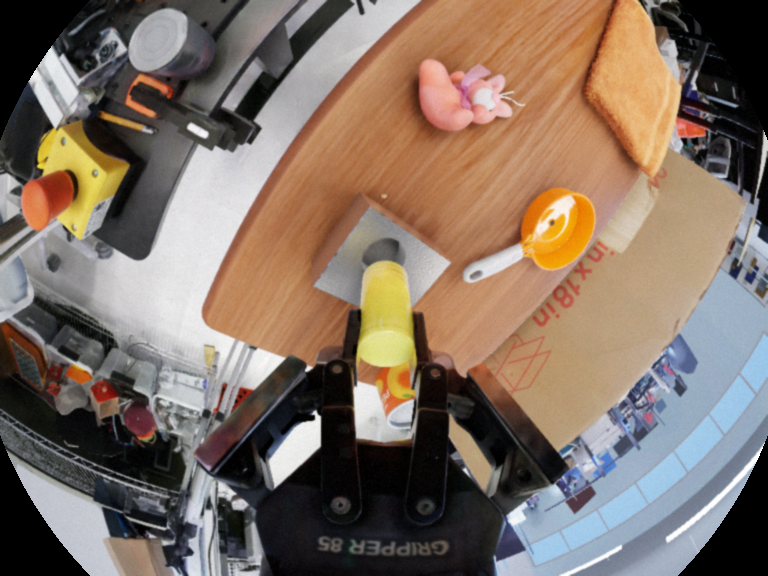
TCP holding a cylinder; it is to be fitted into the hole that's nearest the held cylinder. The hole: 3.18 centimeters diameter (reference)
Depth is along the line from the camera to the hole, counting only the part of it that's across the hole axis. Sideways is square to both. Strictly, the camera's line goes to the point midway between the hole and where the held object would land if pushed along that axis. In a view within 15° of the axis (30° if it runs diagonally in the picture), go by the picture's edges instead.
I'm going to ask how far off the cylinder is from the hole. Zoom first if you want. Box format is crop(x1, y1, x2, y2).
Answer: crop(290, 200, 470, 380)
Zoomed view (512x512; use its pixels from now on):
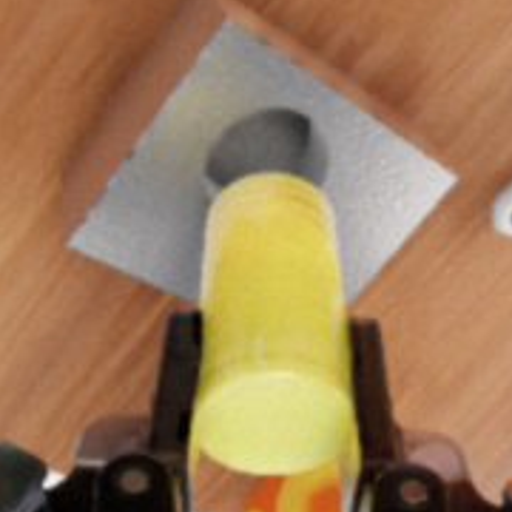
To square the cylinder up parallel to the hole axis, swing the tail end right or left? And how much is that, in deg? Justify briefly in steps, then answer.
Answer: Leading end at (270, 224)
50 mm back along its center line: (272, 387)
If it were straight, that would be at (342, 368)
The difference has a component of 70.1 px left
At about 5.43 px/mm, that's 70.1 / 5.43 = 12.9 mm
Its tail end leans asin(12.9 / 50) = 15° that way, so its leading end points right
So: Right, 15 deg
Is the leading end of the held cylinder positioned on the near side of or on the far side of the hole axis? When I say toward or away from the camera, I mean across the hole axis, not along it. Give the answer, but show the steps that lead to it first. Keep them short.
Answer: Leading end at (270, 224), hole at (268, 167)
Gap along the axis ≈ 16.8 mm
Pushed straight in, it lands at (253, 188)
Its miss has a component of 11.8 px to the far side
Scale that way ≈ 3.4 px/mm
Offset = 11.8 / 3.4 = 3.5 mm
So: Far side
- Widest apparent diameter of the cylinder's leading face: 127 px
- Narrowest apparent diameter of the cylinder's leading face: 101 px
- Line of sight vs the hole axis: 33 deg
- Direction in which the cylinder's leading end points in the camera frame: [0.00, -0.62, 0.78]
